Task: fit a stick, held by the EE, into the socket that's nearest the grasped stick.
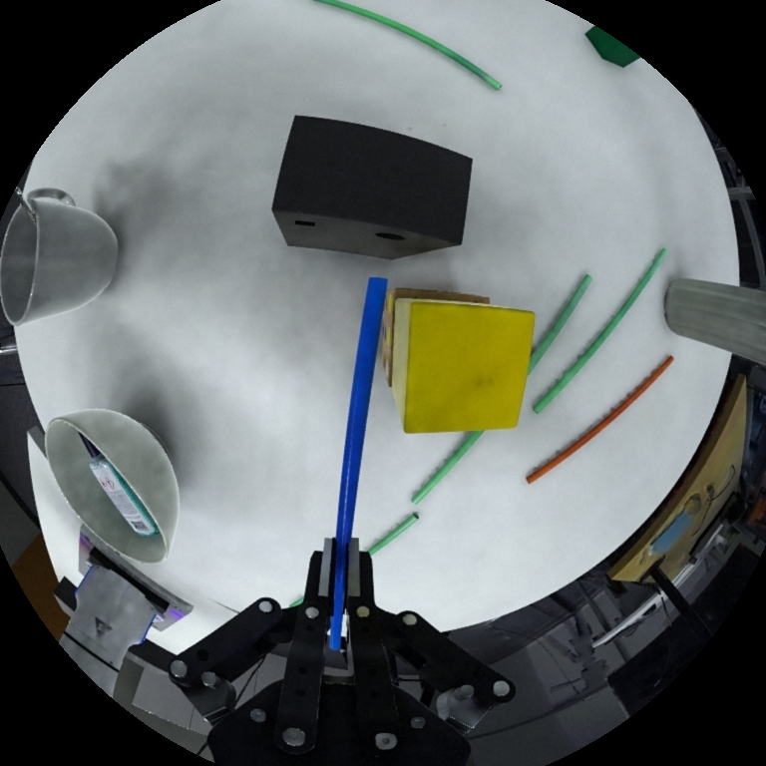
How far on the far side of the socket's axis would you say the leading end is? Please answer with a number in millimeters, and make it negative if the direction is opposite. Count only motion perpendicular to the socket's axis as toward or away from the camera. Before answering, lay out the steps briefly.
Leading end at (378, 278), socket at (390, 236)
Gap along the axis ≈ 18.5 mm
Pushed straight in, it lands at (385, 234)
Its miss has a component of 1.0 px to the near side
Scale that way ≈ 0.48 px/mm
Offset = 1.0 / 0.48 = 2.1 mm
So: -2.1
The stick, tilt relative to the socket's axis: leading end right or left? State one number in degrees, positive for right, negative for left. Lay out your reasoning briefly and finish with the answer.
Leading end at (378, 278)
50 mm back along its center line: (361, 399)
If it were straight, that would be at (361, 394)
The difference has a component of 0.7 px right
At about 2.35 px/mm, that's 0.7 / 2.35 = 0.3 mm
Its back end leans asin(0.3 / 50) = 0° that way
So: 0
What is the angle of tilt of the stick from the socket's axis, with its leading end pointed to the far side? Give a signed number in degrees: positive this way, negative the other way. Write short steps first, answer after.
If it were straight, the stick would be seen about 87° from end-on
It's seen about 79° from end-on
Its back end leans 87 - 79 = 8° to the near side, so its leading end points to the far side
So: 8
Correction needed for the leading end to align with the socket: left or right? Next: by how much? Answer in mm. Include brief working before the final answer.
Leading end at (378, 278), socket at (390, 236)
Gap along the axis ≈ 18.5 mm
Pushed straight in, it lands at (385, 234)
Its miss has a component of 5.5 px left
Scale that way ≈ 2.47 px/mm
Offset = 5.5 / 2.47 = 2.2 mm
So: 2.2 mm right
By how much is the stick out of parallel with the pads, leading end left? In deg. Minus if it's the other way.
0
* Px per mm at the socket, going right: 2.5
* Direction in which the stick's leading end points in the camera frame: [0.14, -0.98, -0.16]
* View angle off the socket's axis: 78°
